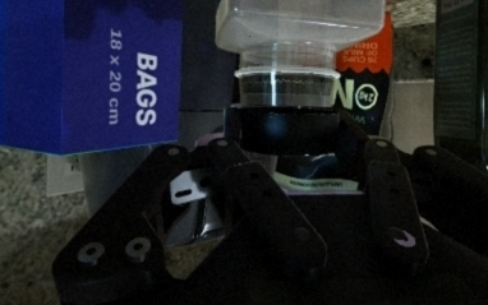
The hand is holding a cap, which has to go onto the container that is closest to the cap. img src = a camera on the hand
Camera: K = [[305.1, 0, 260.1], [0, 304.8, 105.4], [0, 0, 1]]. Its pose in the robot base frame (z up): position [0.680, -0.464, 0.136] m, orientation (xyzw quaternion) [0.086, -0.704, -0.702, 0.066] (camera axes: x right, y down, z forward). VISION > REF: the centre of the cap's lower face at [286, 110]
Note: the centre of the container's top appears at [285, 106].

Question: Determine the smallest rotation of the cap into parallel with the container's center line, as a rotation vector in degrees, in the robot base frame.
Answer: [3, 1, 0]

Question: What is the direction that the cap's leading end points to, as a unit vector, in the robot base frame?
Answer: [0.01, -0.06, -1.00]

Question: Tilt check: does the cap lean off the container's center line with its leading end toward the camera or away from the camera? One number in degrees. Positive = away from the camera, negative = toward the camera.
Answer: -3

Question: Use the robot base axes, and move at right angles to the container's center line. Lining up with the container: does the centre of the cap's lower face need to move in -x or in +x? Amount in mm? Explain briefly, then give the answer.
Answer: Move right ≈ -0.7 mm, along [-0.96, -0.30, 0.00]
Move away from the camera ≈ -0.6 mm, along [-0.30, 0.96, 0.00]
x: -0.7 × -0.96 + -0.6 × -0.3 = 0.9 mm
Final answer: +x, 0.9 mm
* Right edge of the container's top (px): [332, 107]
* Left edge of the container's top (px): [240, 104]
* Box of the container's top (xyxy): [240, 104, 332, 107]
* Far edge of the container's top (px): [285, 106]
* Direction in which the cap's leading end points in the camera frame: [0.03, -1.00, -0.05]
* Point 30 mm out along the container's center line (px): [284, 162]
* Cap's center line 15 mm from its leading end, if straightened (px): [286, 138]
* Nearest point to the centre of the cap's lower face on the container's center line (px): [285, 110]
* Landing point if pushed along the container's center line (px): [287, 106]
